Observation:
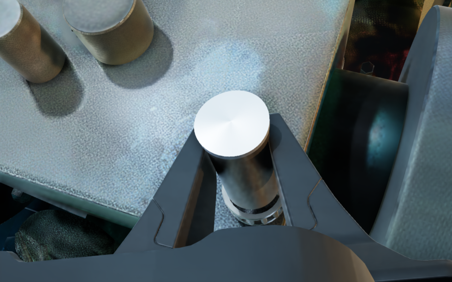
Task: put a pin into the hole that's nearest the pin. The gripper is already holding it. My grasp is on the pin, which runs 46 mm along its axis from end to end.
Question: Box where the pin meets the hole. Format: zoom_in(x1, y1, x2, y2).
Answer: zoom_in(170, 90, 320, 240)
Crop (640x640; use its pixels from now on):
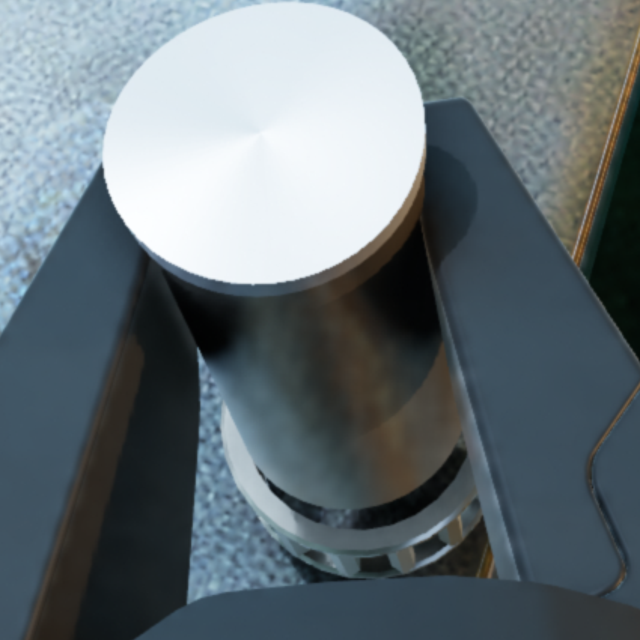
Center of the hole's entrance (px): (358, 415)
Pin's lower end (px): (352, 402)
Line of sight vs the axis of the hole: 15°
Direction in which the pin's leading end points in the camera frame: [0.18, 0.47, 0.87]
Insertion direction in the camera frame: [0.14, 0.33, 0.93]
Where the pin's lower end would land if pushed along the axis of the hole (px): (358, 418)
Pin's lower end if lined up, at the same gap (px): (352, 399)

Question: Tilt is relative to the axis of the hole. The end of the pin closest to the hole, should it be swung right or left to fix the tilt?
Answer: It should be swung left.

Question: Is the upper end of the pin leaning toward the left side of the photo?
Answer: Yes

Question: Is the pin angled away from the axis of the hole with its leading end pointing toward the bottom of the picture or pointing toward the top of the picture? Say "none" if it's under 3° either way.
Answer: Down

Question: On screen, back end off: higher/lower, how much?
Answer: Higher, 9°

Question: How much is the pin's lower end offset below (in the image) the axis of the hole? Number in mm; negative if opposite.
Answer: 0.3
